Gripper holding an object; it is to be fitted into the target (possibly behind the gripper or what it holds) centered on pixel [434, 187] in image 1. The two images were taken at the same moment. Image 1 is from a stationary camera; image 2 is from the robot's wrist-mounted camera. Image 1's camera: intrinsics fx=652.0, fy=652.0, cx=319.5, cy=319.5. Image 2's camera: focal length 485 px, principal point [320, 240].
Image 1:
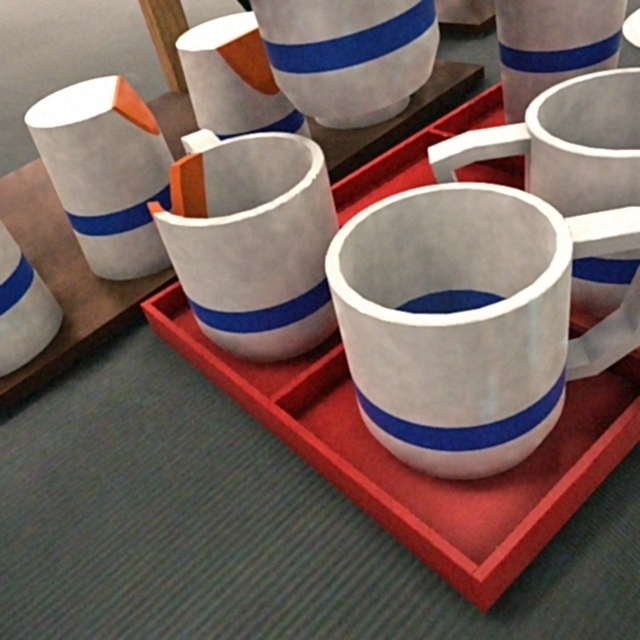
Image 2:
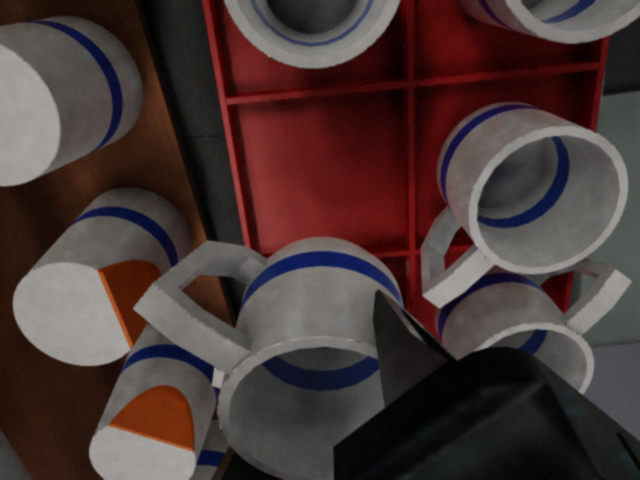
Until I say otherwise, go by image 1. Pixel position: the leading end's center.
[361, 84]

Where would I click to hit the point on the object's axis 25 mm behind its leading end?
[344, 9]

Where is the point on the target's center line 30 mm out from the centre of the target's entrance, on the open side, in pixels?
[427, 118]

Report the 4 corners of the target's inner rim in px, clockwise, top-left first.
[306, 206], [427, 130], [572, 168], [443, 265]

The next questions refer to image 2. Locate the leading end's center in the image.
[322, 293]

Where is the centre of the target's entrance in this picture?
[324, 182]

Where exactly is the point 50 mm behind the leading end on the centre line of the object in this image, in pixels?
[322, 396]

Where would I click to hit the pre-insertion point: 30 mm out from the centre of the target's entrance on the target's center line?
[326, 207]

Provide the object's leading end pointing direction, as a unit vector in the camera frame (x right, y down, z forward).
[0.00, -0.48, 0.88]

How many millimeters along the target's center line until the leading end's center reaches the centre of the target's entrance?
52.5 mm

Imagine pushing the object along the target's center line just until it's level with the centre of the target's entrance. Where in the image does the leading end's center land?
[319, 234]

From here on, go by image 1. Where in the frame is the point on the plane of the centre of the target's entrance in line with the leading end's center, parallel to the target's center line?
[383, 214]

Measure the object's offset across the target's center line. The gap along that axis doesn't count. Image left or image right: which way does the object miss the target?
Image left

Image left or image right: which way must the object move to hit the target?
Image right

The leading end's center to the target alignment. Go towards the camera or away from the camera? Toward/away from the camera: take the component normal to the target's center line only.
away

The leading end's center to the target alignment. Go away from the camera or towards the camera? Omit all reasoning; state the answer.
away

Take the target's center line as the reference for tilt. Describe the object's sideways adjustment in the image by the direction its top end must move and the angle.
Right, 4°

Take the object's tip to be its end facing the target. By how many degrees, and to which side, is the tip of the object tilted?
4° to the right
